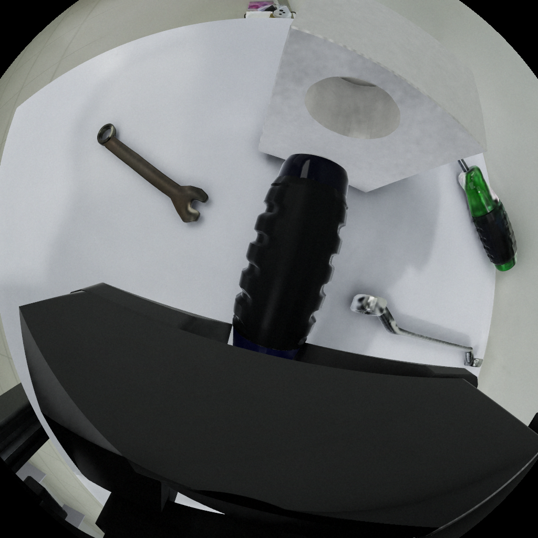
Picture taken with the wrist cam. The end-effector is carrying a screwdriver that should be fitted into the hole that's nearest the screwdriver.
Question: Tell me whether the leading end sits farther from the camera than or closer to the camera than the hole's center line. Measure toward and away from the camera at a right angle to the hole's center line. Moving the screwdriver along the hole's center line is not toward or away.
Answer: Farther

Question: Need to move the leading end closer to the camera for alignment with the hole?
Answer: Yes

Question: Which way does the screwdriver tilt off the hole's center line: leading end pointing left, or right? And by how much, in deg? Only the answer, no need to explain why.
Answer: 0 degrees

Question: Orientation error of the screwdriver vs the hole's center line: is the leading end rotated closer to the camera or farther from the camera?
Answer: Closer
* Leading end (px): (319, 161)
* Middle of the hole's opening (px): (352, 111)
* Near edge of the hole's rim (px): (361, 79)
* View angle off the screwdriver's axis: 69 degrees
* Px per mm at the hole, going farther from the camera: 1.5
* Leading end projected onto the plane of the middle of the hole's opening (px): (329, 120)
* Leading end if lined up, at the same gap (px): (342, 155)
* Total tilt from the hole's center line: 5 degrees
